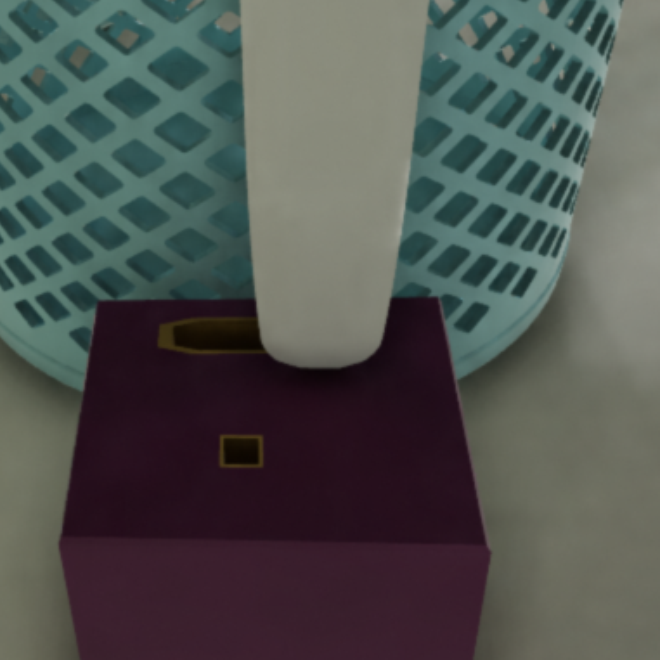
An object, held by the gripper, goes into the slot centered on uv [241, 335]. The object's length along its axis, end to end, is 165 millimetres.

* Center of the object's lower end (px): (320, 360)
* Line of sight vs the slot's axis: 48°
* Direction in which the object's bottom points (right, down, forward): [0.10, 0.79, 0.60]
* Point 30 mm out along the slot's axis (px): (231, 2)

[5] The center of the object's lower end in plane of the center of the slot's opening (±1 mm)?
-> Yes
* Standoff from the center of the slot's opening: 1 mm
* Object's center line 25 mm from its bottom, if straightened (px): (326, 84)
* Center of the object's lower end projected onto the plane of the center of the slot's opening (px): (319, 366)

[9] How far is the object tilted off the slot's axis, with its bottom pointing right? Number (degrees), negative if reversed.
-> 0

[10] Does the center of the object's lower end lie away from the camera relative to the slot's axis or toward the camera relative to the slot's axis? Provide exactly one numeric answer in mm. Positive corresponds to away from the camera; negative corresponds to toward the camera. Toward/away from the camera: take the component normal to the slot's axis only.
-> -4

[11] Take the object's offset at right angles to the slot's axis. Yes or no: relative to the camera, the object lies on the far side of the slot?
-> No

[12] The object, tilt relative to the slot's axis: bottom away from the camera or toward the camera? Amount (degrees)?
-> Toward, 1°
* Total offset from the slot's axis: 7 mm
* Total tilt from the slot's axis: 1°
